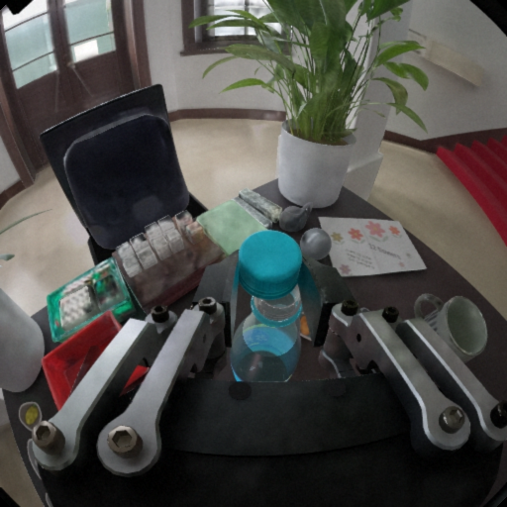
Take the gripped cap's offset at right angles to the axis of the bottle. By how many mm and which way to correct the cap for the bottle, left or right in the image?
7.3 mm right

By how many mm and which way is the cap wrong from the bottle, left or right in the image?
7.3 mm left

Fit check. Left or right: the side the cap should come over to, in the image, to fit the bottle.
Right

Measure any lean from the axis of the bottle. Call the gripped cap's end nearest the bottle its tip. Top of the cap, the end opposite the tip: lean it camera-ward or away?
Away

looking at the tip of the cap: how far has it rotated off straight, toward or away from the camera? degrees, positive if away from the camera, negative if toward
+3°

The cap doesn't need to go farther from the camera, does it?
No, it doesn't.

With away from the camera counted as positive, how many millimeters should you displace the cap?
-5.9 mm
